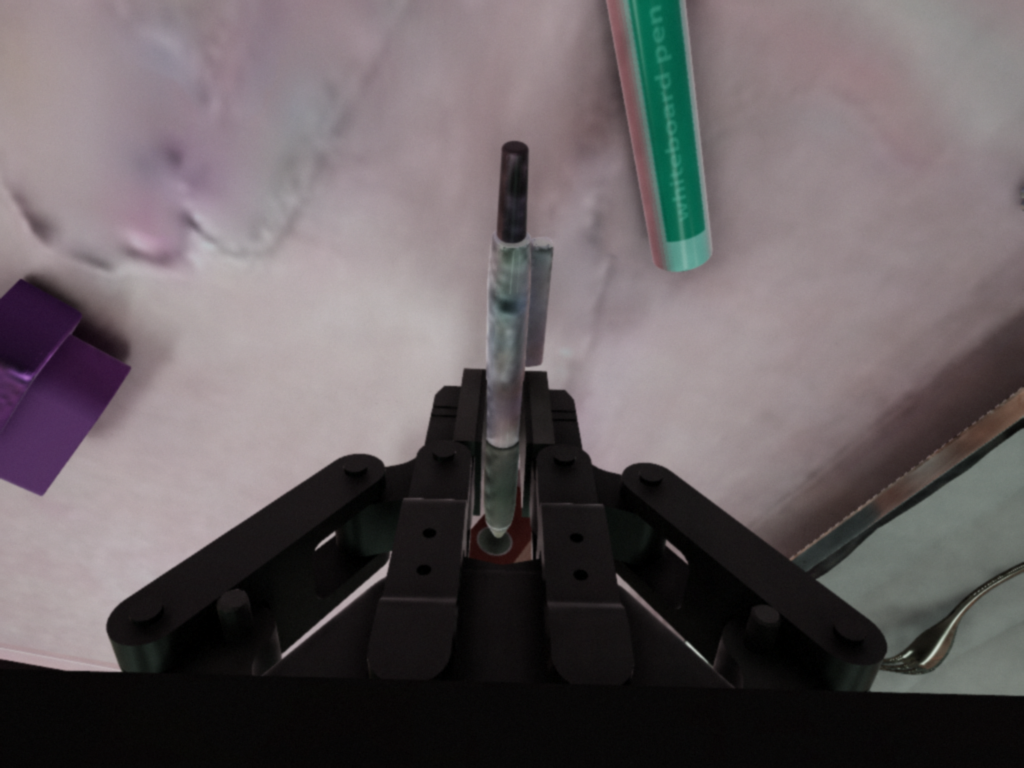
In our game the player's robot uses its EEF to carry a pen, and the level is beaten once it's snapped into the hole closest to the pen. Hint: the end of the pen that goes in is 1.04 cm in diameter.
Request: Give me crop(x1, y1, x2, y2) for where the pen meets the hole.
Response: crop(440, 440, 570, 570)
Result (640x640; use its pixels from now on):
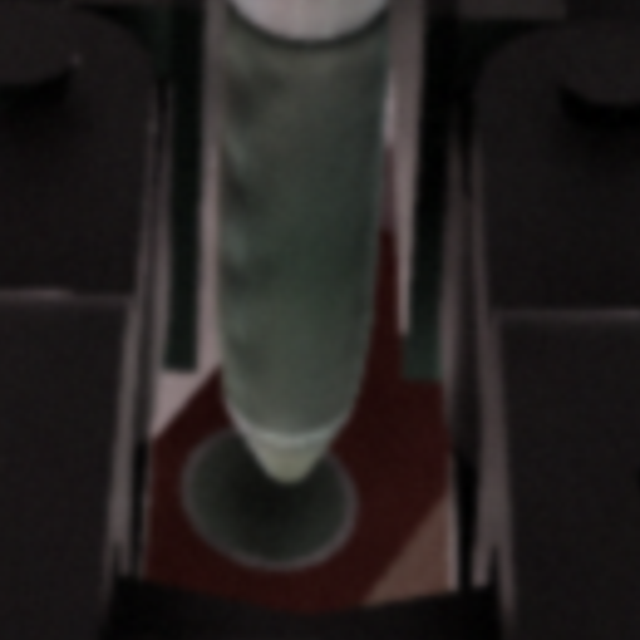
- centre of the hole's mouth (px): x=269, y=495
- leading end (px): x=286, y=464
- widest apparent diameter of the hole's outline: 157 px
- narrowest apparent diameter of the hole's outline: 124 px
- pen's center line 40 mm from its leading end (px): x=301, y=113
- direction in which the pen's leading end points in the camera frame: [-0.04, 0.69, 0.72]
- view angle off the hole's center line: 39°
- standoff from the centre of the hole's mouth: 4.3 mm
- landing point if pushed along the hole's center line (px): x=275, y=502
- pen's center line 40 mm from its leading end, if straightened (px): x=404, y=65
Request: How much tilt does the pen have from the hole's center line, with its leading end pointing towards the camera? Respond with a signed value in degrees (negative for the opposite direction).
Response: -9
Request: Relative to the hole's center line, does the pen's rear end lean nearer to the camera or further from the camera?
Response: nearer
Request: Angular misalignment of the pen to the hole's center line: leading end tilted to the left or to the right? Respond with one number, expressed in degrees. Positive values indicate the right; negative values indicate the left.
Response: +8
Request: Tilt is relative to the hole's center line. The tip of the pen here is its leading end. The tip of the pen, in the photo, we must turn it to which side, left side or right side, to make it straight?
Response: left
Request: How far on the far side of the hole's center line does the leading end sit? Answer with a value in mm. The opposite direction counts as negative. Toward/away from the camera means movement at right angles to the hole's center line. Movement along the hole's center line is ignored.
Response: -0.5
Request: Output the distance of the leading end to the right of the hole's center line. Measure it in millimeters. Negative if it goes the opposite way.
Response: +0.6
